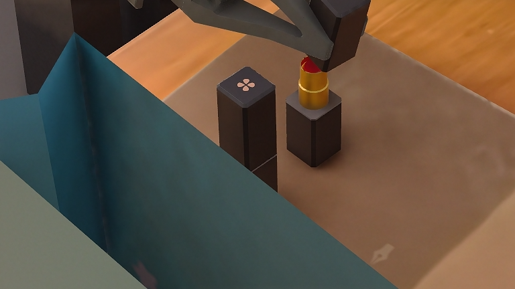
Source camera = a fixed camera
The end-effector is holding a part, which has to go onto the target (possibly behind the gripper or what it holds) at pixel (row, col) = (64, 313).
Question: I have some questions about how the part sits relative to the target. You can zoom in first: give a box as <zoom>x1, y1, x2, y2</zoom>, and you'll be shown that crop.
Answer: <zoom>260, 0, 370, 110</zoom>
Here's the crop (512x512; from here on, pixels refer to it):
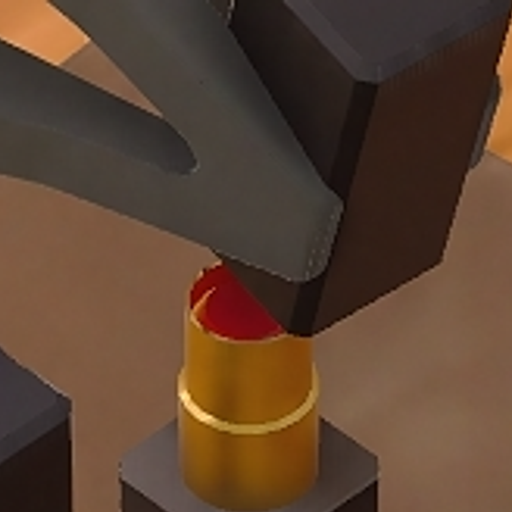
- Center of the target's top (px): (248, 300)
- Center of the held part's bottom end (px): (312, 230)
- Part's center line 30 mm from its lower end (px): (360, 51)
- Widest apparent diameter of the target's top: 130 px
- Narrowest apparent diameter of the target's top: 88 px
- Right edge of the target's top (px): (313, 300)
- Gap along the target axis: 8.5 mm
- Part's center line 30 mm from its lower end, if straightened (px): (313, 10)
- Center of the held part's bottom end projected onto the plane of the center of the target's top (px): (311, 291)

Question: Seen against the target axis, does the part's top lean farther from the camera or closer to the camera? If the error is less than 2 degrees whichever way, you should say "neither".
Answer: Closer

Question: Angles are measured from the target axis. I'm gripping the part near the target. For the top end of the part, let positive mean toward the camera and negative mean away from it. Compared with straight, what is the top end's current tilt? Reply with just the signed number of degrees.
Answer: 10

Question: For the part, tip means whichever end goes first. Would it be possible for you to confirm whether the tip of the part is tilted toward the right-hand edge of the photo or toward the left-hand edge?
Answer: It is tilted toward the left-hand edge.

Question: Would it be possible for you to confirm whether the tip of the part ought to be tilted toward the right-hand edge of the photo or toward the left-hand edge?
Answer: It ought to be tilted toward the right-hand edge.

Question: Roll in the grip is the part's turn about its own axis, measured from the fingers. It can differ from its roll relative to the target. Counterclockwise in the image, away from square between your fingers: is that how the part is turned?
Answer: No

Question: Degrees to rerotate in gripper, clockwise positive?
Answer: -5°

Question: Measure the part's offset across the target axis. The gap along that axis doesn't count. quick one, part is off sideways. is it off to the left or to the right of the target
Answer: to the right

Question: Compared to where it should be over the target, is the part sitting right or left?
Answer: right

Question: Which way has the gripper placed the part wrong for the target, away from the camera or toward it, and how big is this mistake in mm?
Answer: Away from the camera, 1.3 mm.

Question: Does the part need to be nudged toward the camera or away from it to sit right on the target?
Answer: Toward it
